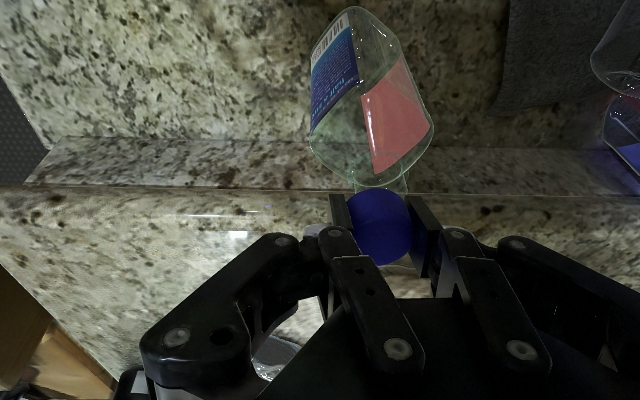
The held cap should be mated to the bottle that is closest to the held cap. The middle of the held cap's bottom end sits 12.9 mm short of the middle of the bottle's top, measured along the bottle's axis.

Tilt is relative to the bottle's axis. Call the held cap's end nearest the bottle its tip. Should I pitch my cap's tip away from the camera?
No.
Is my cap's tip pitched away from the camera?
Yes.
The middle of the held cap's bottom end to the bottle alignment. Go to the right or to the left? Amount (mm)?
right, 5.5 mm
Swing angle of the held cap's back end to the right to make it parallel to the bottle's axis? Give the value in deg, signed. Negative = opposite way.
-3
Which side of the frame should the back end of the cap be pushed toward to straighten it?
Left
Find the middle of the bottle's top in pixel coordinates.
(381, 195)
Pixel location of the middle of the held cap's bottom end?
(373, 215)
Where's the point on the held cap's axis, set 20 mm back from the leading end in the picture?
(380, 244)
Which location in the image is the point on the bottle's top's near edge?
(378, 175)
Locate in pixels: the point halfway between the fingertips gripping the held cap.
(372, 213)
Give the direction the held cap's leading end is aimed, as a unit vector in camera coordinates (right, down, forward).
[-0.02, -0.57, 0.82]
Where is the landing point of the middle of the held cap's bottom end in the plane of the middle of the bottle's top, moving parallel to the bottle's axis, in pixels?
(370, 196)
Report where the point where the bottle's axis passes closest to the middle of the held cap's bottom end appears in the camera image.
(385, 214)
